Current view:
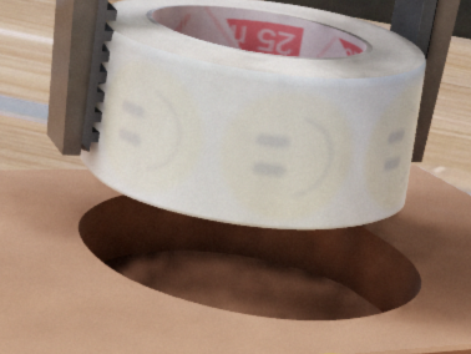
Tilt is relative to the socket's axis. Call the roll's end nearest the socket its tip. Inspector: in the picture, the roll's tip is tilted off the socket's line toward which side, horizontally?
Right
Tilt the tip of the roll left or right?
Left
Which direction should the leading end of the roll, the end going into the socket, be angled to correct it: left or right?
left
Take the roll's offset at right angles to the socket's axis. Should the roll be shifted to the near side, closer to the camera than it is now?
Yes
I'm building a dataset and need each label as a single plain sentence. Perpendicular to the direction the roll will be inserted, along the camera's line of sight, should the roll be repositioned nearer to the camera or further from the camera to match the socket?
It should be repositioned nearer to the camera.
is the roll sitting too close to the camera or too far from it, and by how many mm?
too far from the camera, 3 mm
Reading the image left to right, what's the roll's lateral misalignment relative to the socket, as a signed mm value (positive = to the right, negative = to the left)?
-4 mm
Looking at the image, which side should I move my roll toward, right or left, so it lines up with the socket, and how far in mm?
Right, 4 mm
